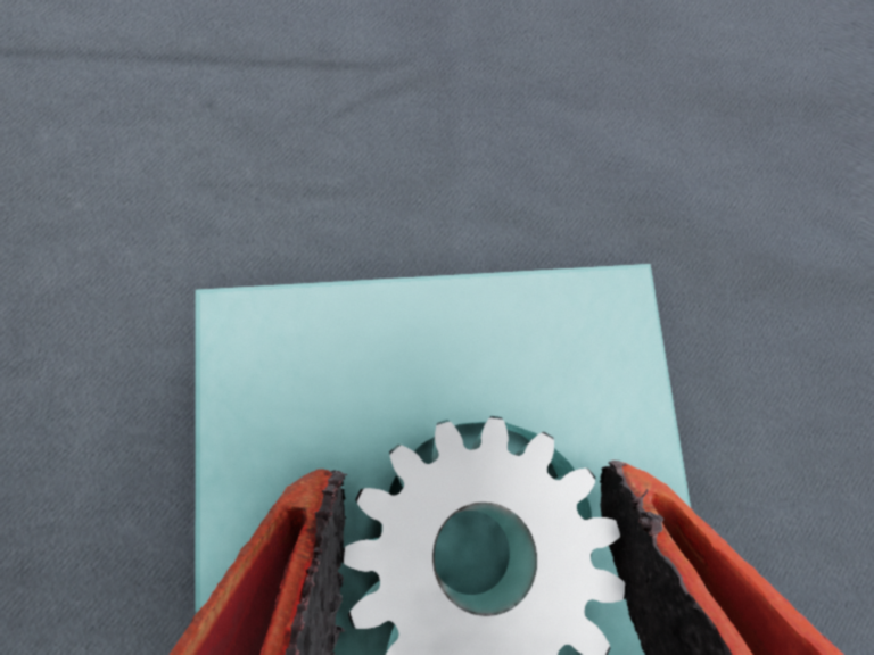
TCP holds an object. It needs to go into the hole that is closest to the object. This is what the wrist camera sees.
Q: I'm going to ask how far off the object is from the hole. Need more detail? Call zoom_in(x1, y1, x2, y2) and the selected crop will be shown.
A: zoom_in(230, 255, 630, 655)
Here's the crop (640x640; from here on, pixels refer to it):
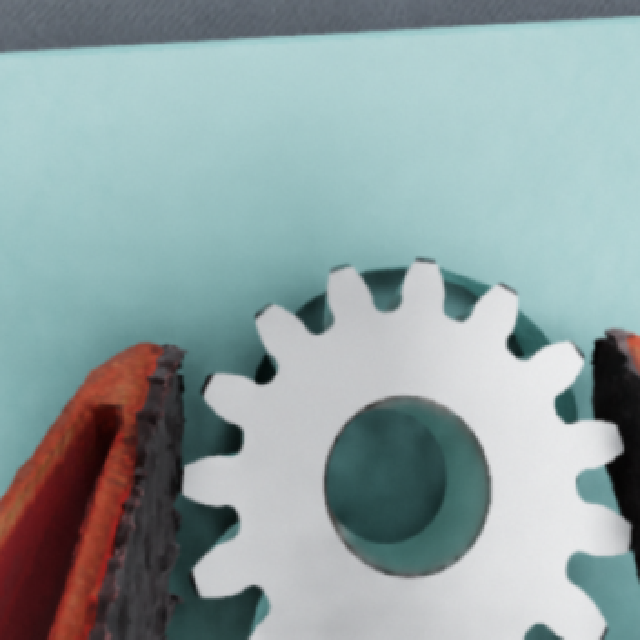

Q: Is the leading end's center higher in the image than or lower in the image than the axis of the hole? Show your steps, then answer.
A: Leading end at (384, 474), hole at (413, 438)
Gap along the axis ≈ 4.1 mm
Pushed straight in, it lands at (379, 467)
Its miss has a component of 28.6 px toward the bottom of the picture
Scale that way ≈ 8.43 px/mm
Offset = 28.6 / 8.43 = 3.4 mm
Final answer: Lower

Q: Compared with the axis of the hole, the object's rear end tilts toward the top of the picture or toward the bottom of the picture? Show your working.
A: Leading end at (384, 474)
20 mm back along its center line: (401, 481)
If it were straight, that would be at (414, 516)
The difference has a component of 34.9 px toward the top of the picture
At about 10.87 px/mm, that's 34.9 / 10.87 = 3.2 mm
Its rear end leans asin(3.2 / 20) = 9° that way, so its leading end points toward the bottom of the picture
Final answer: Up

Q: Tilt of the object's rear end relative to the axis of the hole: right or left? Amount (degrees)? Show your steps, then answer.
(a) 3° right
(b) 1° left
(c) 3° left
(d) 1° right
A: Leading end at (384, 474)
20 mm back along its center line: (401, 481)
If it were straight, that would be at (414, 516)
The difference has a component of 11.5 px left
At about 10.08 px/mm, that's 11.5 / 10.08 = 1.1 mm
Its rear end leans asin(1.1 / 20) = 3° that way, so its leading end points right
Final answer: c

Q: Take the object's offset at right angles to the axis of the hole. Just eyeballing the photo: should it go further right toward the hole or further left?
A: It should go further right.

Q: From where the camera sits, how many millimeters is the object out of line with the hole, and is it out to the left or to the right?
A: 4.4 mm, to the left

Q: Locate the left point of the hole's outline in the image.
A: (241, 440)

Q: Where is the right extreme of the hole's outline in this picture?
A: (580, 436)

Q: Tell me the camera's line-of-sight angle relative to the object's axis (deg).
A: 5°

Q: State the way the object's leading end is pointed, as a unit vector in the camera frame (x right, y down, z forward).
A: [-0.03, 0.35, 0.94]

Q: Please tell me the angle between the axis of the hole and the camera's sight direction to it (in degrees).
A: 13°
